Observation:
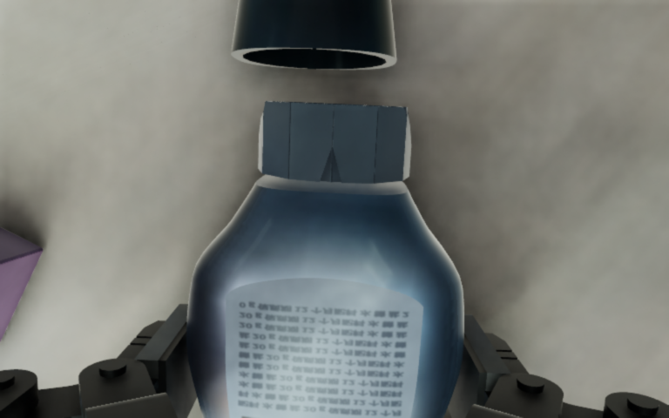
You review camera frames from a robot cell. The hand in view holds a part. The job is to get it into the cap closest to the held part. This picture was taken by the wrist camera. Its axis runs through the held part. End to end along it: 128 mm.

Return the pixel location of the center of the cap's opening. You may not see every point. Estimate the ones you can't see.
[314, 60]
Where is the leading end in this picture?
[336, 103]
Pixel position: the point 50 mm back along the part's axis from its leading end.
[326, 310]
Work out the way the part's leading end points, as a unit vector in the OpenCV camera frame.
[0.05, -0.98, -0.19]
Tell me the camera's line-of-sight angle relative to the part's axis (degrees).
90°
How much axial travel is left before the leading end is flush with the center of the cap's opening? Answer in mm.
11 mm
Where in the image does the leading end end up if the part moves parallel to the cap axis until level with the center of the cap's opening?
[338, 55]
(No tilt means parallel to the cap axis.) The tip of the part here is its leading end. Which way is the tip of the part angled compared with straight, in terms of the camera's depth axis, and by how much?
Toward the camera, 3°
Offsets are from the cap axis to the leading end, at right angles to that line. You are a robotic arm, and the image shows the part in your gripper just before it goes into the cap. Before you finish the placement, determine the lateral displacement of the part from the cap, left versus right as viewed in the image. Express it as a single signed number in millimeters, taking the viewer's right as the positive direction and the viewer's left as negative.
+5 mm
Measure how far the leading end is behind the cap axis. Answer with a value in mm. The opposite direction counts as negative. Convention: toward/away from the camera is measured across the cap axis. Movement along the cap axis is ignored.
-9
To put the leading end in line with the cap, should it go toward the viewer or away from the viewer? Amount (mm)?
away, 9 mm
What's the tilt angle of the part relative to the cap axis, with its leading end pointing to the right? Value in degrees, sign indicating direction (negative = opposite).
+1
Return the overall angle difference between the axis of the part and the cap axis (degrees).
3°
